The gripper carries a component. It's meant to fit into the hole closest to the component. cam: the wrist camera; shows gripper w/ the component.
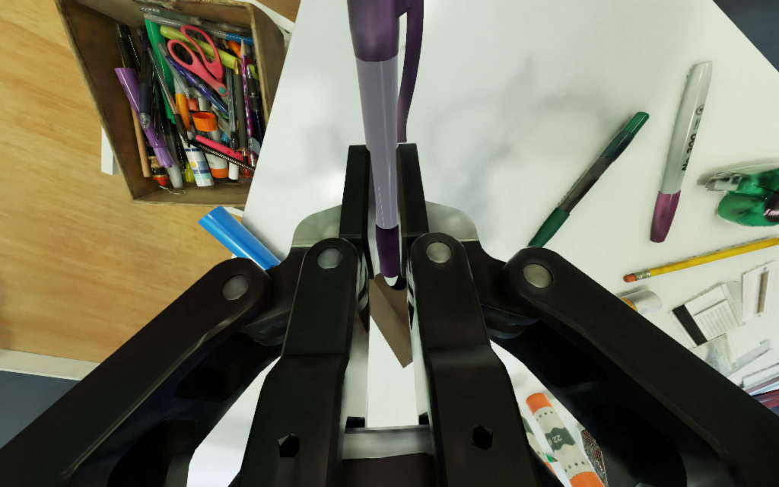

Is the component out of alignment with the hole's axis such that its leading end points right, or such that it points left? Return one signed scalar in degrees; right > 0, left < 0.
9
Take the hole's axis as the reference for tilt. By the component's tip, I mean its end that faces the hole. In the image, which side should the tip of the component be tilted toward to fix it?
Left
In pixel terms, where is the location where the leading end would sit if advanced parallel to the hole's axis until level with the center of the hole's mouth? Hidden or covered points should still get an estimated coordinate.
(390, 285)
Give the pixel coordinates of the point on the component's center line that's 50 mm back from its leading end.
(387, 225)
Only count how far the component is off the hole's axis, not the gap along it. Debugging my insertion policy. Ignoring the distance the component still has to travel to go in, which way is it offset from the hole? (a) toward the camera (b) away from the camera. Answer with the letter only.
a
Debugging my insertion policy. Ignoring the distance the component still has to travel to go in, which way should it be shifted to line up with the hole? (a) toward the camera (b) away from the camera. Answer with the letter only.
b
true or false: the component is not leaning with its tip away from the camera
false
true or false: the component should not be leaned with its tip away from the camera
true
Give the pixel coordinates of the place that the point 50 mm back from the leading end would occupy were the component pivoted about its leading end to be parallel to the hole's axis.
(406, 223)
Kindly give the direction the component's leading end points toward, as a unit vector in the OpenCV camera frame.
[0.04, 0.62, 0.79]
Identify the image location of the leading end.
(391, 282)
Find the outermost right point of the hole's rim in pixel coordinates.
(407, 283)
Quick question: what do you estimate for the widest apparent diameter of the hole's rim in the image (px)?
21 px
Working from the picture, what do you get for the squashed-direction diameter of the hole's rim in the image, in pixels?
17 px
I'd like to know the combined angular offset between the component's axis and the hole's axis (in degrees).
9°
